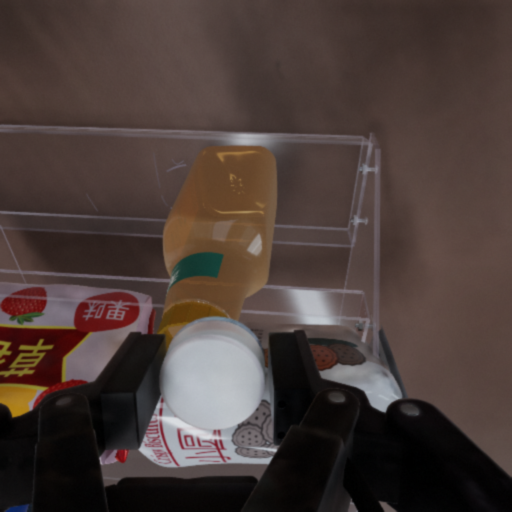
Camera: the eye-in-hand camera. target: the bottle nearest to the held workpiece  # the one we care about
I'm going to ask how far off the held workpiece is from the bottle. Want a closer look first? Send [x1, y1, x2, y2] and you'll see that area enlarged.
[90, 242, 360, 512]
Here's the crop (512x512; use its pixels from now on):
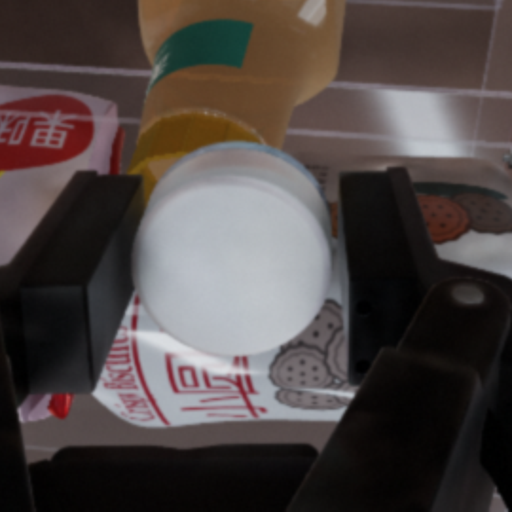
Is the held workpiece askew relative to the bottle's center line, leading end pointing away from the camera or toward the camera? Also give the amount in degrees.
Away, 25°
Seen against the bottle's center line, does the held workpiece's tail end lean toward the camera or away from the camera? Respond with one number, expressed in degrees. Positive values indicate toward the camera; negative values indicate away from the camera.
25
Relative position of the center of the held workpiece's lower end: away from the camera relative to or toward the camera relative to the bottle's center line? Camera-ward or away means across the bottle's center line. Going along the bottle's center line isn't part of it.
Toward
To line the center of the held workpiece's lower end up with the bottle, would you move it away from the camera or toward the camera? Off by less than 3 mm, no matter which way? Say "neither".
Away
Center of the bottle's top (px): (193, 201)
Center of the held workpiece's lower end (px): (238, 227)
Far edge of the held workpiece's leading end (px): (218, 307)
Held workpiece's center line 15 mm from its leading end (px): (232, 265)
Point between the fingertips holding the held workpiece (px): (243, 206)
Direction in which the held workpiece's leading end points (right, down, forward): [-0.02, -0.23, 0.97]
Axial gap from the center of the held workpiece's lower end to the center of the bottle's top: 13.3 mm
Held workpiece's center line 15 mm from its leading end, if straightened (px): (225, 290)
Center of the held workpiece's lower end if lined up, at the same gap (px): (179, 249)
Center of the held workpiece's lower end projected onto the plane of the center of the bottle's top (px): (249, 179)
